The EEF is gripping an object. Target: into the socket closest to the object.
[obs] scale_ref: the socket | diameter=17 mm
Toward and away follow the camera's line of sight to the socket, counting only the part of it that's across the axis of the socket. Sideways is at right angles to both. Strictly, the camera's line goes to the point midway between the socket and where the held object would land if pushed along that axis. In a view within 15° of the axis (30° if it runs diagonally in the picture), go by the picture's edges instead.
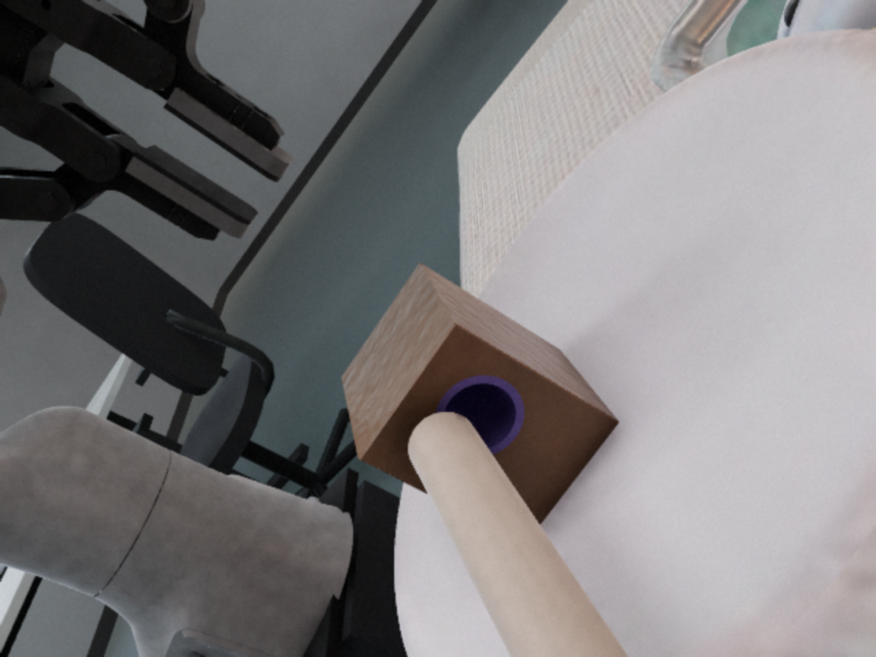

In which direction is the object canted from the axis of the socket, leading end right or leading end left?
left

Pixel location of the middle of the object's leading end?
(439, 439)

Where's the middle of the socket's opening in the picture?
(479, 417)

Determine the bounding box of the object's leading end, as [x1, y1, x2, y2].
[406, 409, 471, 468]

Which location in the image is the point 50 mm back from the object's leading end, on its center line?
(521, 579)

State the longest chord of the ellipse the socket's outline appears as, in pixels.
75 px

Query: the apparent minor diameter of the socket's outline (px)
65 px

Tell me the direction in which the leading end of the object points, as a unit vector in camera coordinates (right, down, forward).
[-0.29, -0.38, 0.88]

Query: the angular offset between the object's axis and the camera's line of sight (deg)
34 degrees

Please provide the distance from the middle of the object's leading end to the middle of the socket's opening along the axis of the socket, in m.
0.003 m

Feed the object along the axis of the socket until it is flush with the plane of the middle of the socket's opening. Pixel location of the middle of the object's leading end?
(437, 432)

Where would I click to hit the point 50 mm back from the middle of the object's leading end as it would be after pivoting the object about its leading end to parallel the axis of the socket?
(493, 575)
